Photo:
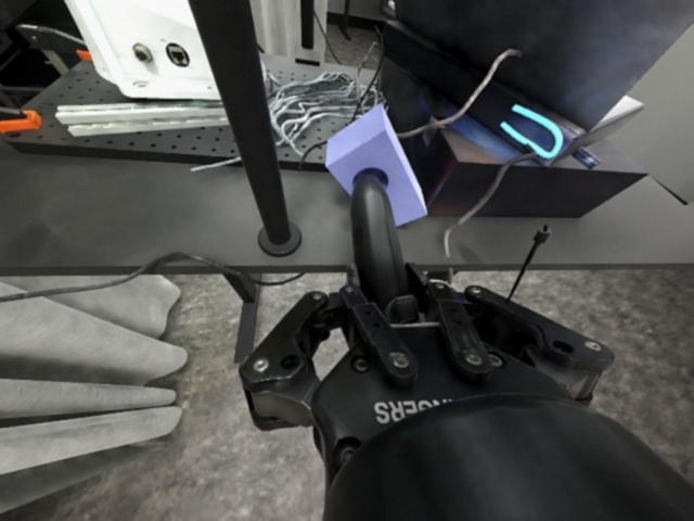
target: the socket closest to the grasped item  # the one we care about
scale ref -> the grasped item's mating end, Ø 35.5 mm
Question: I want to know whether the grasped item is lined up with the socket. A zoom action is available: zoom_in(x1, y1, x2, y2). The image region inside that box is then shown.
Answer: zoom_in(300, 130, 460, 290)
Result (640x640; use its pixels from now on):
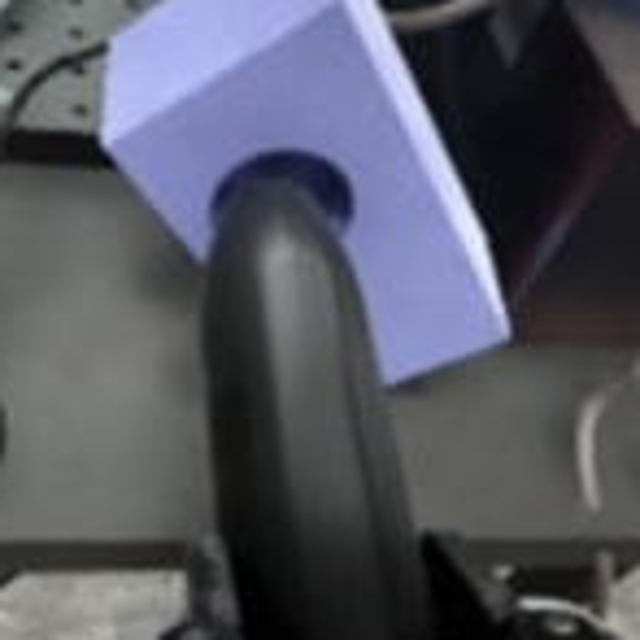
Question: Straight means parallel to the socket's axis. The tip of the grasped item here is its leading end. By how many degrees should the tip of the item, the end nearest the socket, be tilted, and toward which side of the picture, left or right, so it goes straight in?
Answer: 3° to the right
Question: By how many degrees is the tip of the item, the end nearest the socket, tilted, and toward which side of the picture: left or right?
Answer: 3° to the left
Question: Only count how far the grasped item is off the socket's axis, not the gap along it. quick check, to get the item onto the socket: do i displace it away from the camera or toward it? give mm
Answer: away from the camera, 5.8 mm
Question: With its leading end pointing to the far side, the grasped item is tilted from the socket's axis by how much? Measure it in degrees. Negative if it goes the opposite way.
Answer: -2
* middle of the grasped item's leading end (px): [266, 217]
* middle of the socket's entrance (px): [280, 213]
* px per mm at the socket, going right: 3.8
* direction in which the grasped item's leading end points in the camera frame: [-0.06, -0.86, 0.50]
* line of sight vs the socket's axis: 40°
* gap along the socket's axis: 7.7 mm
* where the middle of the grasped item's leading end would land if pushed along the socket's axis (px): [265, 197]
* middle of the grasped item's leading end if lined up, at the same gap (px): [282, 233]
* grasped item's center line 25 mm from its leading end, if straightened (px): [271, 288]
